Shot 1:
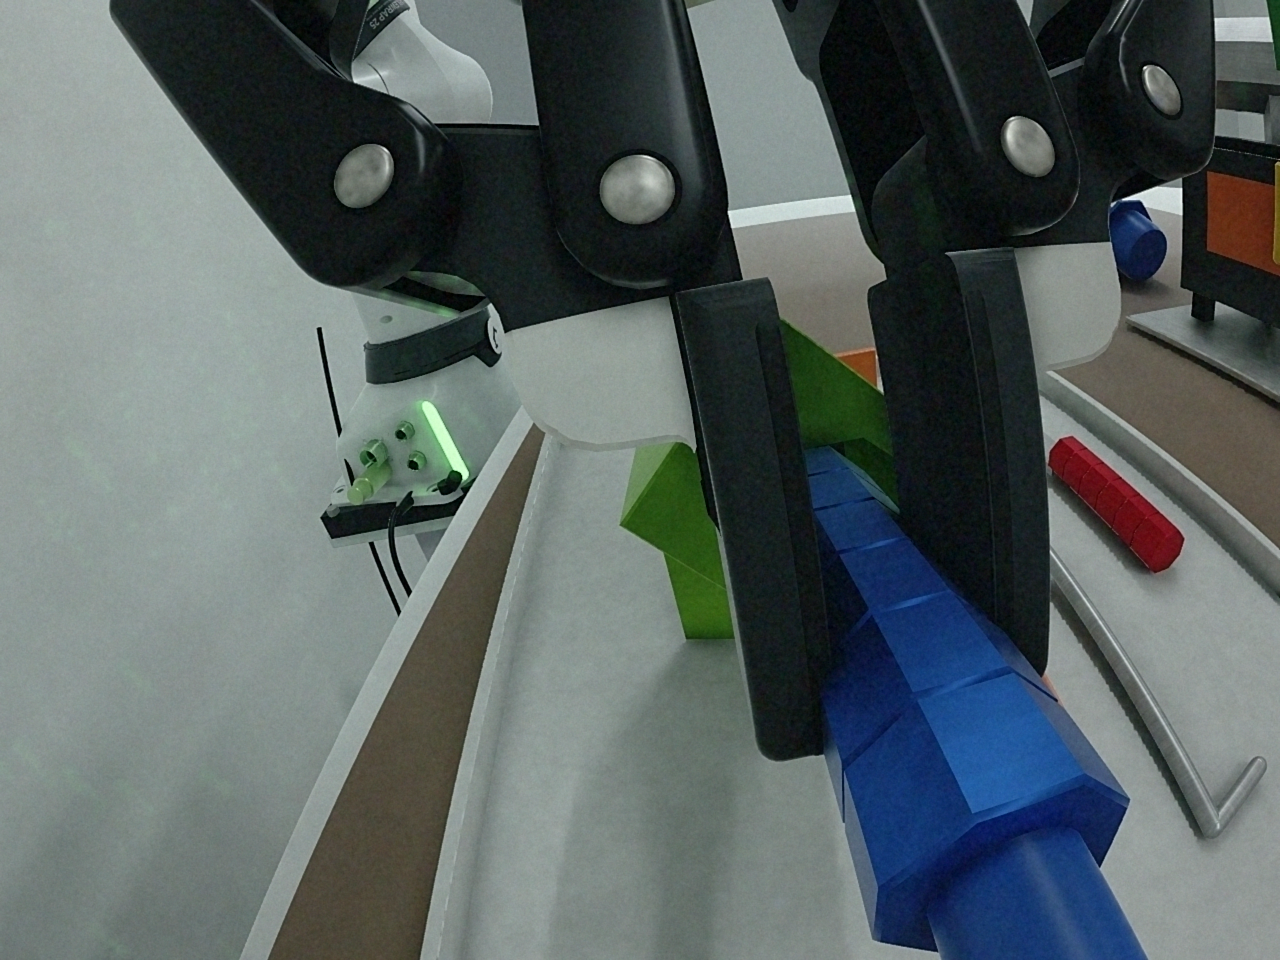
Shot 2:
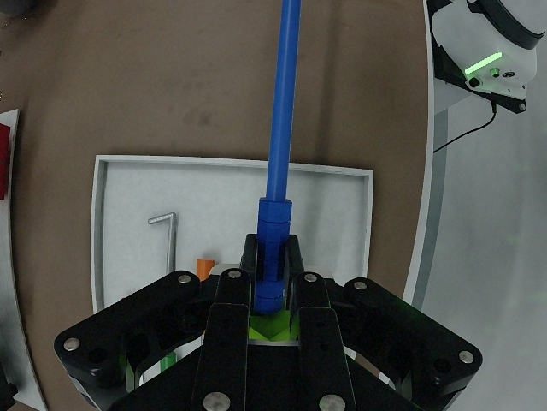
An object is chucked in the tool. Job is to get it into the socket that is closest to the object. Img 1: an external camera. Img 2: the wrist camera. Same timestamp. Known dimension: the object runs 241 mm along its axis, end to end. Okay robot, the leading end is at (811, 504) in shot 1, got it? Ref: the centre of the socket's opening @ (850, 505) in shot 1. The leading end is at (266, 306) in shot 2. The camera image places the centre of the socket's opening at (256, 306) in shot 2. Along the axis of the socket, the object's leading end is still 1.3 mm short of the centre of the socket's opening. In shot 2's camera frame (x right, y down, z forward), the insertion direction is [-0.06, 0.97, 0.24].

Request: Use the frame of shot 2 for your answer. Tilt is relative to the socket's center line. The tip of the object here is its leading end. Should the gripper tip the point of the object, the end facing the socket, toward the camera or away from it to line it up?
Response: Away from it
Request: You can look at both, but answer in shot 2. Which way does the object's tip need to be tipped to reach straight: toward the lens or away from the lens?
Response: Away from the lens, by 4°.
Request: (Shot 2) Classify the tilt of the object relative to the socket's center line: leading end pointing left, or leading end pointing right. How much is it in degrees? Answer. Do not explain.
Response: 1 degree left
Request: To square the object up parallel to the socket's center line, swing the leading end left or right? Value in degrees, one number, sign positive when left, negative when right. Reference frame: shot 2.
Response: -1
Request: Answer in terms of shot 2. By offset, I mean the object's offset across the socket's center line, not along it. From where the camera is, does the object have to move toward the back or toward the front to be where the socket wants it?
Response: back
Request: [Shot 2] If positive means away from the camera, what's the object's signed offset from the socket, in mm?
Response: -1.8 mm
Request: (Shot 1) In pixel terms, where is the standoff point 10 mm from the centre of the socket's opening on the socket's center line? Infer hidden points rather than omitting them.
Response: (872, 529)
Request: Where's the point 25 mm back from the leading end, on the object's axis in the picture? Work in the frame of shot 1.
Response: (862, 594)
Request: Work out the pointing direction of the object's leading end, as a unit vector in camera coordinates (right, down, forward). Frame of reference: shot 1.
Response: [0.04, -0.33, 0.94]
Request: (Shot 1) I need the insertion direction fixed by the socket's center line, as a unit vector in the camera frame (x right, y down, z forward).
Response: [0.04, -0.26, 0.97]
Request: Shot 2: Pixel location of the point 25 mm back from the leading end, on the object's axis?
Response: (270, 265)
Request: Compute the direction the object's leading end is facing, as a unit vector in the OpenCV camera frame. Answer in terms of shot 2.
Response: [-0.08, 0.98, 0.17]
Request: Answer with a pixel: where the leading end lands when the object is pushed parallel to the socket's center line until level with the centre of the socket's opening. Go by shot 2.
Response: (266, 308)
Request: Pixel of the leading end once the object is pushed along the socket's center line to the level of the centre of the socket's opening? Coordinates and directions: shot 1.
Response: (809, 501)
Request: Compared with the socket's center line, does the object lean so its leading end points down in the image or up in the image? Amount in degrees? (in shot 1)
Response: 4 degrees up
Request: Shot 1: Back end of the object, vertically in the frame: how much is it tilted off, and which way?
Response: 4°, down
